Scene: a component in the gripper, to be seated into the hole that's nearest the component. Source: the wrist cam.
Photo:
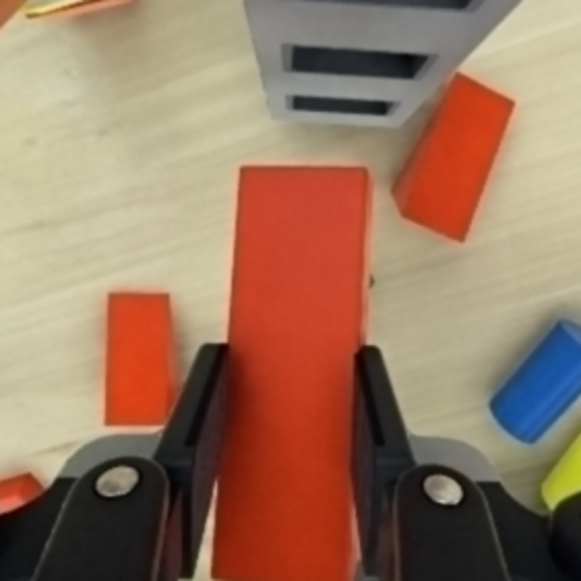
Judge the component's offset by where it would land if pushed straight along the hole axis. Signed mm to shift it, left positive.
-10.1 mm

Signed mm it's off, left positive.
10.1 mm

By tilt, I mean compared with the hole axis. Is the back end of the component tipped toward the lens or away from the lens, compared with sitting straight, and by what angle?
Toward the lens, 4°

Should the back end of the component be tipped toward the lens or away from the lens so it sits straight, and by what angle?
Away from the lens, 4°

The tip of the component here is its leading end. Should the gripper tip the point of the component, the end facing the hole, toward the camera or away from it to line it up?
Toward the camera

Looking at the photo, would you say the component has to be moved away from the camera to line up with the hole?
Yes

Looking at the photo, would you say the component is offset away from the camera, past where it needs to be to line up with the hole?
No
